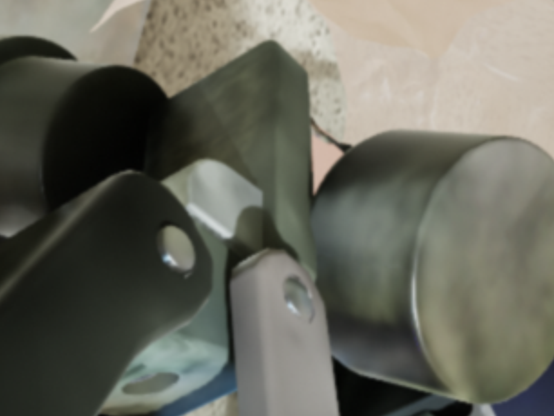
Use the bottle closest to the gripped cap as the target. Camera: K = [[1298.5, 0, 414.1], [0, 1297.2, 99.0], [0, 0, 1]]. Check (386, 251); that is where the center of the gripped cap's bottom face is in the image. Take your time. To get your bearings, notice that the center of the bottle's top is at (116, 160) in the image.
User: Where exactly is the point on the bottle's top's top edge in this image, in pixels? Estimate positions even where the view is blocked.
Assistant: (134, 66)
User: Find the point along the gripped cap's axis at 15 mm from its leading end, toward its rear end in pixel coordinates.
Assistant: (478, 266)
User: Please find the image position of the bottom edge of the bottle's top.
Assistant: (98, 256)
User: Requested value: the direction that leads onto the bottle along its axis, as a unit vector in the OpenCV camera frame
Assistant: [-0.83, -0.08, 0.56]
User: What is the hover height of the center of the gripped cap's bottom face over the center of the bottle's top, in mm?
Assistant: 34.4 mm
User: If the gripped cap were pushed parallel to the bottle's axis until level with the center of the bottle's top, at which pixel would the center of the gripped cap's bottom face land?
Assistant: (182, 214)
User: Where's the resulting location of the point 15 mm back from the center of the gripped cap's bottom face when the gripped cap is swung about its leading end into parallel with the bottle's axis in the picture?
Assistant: (491, 270)
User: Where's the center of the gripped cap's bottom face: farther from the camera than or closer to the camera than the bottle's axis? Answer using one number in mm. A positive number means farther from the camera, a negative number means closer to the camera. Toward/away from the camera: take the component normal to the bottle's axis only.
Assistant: +13.8
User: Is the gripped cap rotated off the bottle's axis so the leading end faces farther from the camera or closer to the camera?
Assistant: Farther
